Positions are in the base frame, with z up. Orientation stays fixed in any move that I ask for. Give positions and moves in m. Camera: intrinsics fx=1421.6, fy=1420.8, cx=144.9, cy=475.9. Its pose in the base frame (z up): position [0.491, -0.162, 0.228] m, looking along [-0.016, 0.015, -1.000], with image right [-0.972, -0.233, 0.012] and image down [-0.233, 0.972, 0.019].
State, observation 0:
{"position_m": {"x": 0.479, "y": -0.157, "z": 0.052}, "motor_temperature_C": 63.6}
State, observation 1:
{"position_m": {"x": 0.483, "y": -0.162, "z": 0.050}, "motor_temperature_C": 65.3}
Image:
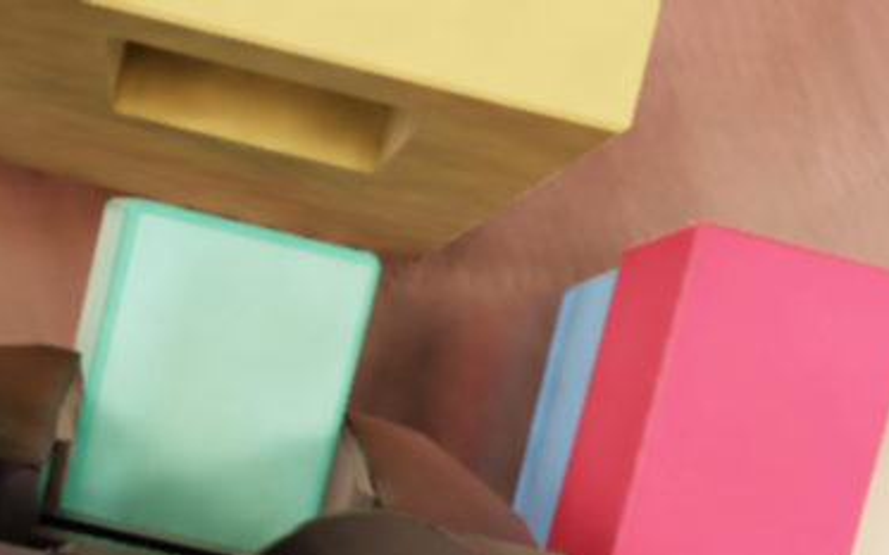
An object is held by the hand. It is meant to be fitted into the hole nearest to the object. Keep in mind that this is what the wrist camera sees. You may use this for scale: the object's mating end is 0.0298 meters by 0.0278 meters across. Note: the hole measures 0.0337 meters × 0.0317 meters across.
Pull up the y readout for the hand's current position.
-0.162
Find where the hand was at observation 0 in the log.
{"x": 0.479, "y": -0.157, "z": 0.052}
